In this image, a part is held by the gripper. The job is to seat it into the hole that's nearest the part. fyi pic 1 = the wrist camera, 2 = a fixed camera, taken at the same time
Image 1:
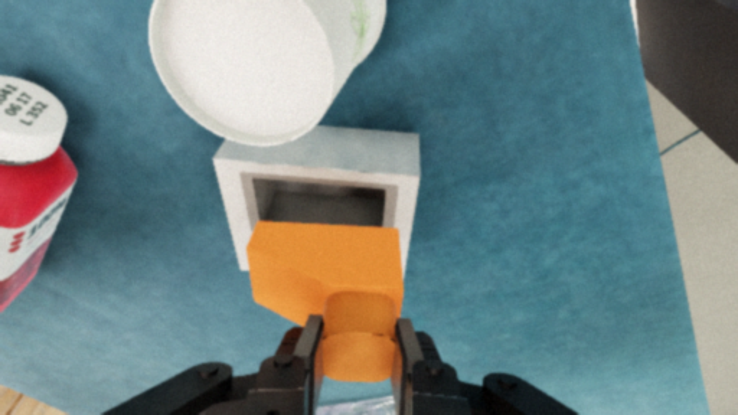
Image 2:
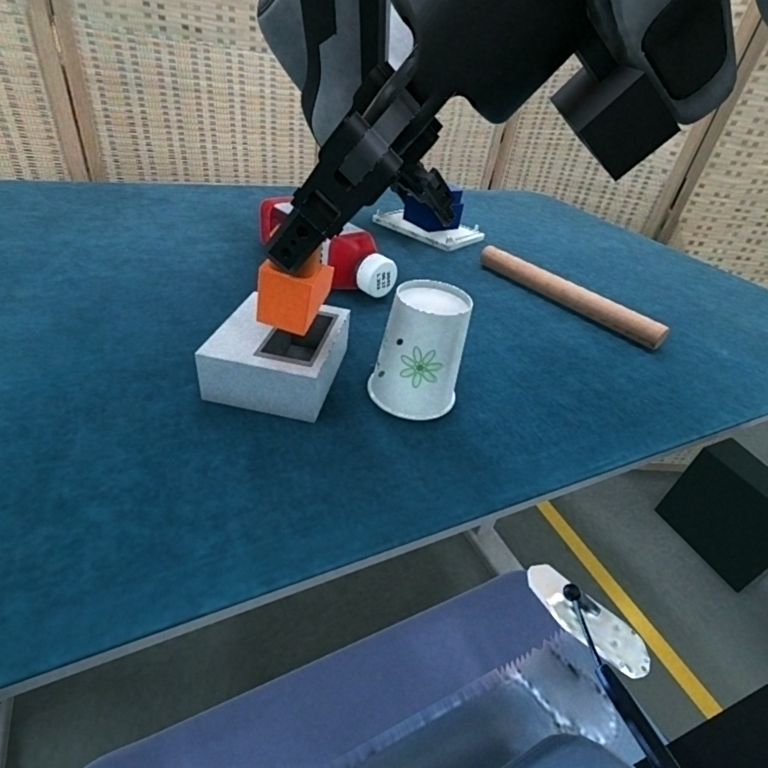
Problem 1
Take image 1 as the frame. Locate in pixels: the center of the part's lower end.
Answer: [328, 251]

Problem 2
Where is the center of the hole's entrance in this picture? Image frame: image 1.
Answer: [319, 210]

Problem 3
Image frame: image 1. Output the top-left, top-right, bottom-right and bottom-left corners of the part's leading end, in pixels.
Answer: [256, 220], [399, 227], [392, 279], [263, 273]

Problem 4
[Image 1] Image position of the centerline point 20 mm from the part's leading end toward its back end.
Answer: [323, 281]

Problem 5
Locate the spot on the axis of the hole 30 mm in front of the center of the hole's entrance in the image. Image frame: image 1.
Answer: [308, 252]

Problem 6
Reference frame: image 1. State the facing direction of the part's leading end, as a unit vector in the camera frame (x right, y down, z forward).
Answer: [0.01, -0.56, 0.83]

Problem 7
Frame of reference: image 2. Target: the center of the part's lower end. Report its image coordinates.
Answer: [295, 304]

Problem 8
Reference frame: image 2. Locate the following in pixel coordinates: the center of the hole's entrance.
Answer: [299, 333]

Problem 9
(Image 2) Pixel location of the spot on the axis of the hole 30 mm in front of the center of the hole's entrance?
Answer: [300, 296]

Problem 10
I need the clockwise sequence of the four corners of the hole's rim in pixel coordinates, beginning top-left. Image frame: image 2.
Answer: [291, 308], [334, 317], [309, 362], [259, 351]

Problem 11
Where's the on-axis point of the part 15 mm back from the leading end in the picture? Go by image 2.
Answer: [298, 285]

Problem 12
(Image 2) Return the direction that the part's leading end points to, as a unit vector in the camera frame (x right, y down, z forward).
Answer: [-0.24, 0.72, 0.65]

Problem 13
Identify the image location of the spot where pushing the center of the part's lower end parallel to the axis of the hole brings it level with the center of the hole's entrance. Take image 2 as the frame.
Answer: [295, 338]

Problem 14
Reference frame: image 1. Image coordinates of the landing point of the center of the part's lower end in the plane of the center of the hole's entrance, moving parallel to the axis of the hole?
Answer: [336, 212]

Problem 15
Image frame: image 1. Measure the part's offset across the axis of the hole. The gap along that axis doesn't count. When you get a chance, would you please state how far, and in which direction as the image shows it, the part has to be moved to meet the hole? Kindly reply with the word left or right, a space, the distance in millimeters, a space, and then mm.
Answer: left 9 mm

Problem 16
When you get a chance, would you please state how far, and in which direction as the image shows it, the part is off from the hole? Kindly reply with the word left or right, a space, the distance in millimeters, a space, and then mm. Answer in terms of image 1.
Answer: right 9 mm

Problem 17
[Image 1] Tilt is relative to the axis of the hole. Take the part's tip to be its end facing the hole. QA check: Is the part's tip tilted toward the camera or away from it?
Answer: The tip is tilted 8° away from the camera.

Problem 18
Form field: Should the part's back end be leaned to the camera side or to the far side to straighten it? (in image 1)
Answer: The back end should be leaned 8° to the far side.

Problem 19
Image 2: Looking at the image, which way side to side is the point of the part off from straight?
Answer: Left

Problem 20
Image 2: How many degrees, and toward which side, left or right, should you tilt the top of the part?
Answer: 6 degrees, left
